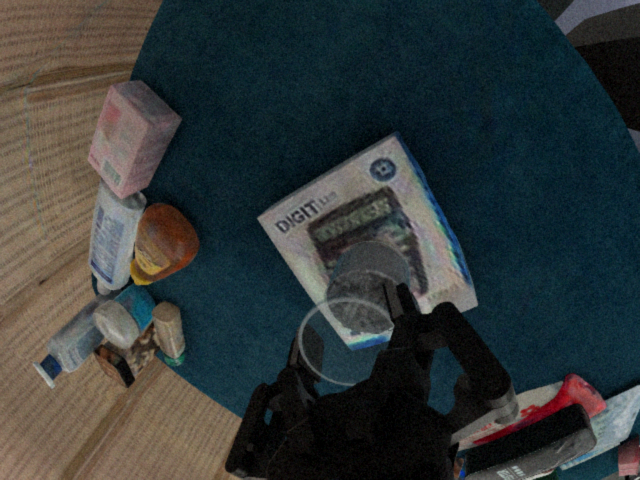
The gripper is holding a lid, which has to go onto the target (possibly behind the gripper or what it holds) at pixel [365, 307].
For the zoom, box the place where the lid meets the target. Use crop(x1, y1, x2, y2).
crop(250, 240, 450, 440)
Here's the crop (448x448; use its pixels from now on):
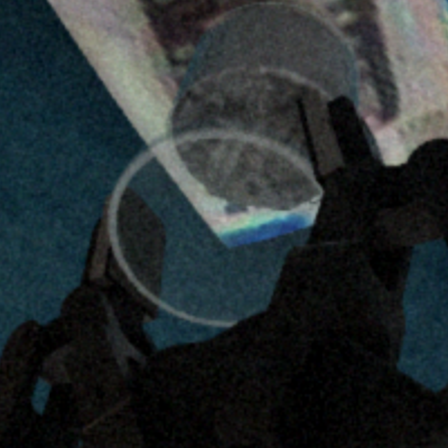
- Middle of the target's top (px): (258, 150)
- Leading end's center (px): (225, 223)
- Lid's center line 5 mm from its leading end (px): (223, 233)
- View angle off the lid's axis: 31°
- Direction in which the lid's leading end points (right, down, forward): [0.21, -0.20, 0.96]
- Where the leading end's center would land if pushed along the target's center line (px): (245, 146)
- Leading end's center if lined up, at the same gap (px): (240, 227)
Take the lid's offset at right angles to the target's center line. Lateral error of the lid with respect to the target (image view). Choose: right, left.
Left
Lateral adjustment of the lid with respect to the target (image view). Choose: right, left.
Right
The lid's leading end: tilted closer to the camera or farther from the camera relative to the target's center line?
Farther
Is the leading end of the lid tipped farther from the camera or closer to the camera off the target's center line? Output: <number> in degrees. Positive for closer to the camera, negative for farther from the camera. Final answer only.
-17
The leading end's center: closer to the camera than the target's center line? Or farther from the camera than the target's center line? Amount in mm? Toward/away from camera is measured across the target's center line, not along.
0 mm
